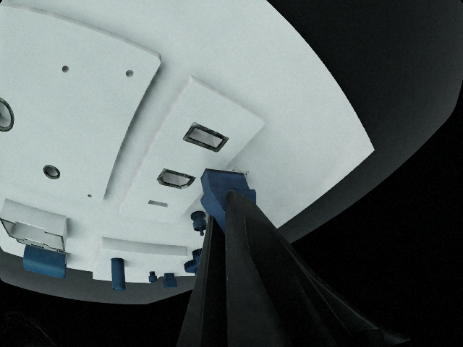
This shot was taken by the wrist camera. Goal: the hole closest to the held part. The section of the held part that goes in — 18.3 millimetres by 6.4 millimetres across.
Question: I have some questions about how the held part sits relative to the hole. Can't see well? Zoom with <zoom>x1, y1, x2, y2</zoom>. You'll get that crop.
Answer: <zoom>170, 90, 290, 210</zoom>
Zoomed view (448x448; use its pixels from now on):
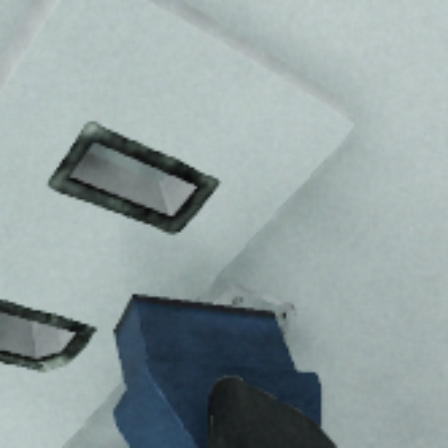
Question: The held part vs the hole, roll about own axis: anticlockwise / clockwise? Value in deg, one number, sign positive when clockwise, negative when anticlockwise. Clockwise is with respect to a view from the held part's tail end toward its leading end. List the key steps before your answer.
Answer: Across its leading end, its midline runs from (122, 312) to (261, 328)
Matched to the hole, that would run from (130, 301) to (253, 338)
So it's rolled about 12° anticlockwise
Final answer: -12
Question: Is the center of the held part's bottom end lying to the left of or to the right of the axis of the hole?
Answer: right
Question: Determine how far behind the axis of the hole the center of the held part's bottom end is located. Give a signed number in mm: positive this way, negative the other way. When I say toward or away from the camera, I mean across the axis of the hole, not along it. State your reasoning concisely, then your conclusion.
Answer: Leading end at (195, 321), hole at (136, 183)
Gap along the axis ≈ 30.5 mm
Pushed straight in, it lands at (145, 162)
Its miss has a component of 17.9 px toward the viewer
Scale that way ≈ 5.29 px/mm
Offset = 17.9 / 5.29 = 3.4 mm
Final answer: -3.4
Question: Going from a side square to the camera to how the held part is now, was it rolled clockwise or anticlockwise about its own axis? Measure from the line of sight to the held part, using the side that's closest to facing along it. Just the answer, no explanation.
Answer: clockwise
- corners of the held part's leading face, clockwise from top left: (133, 293), (274, 311), (249, 344), (112, 331)
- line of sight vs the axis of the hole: 40°
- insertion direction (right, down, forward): [-0.27, -0.74, 0.62]
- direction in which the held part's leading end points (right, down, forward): [-0.26, -0.76, 0.60]
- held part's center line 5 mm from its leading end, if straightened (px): (206, 354)
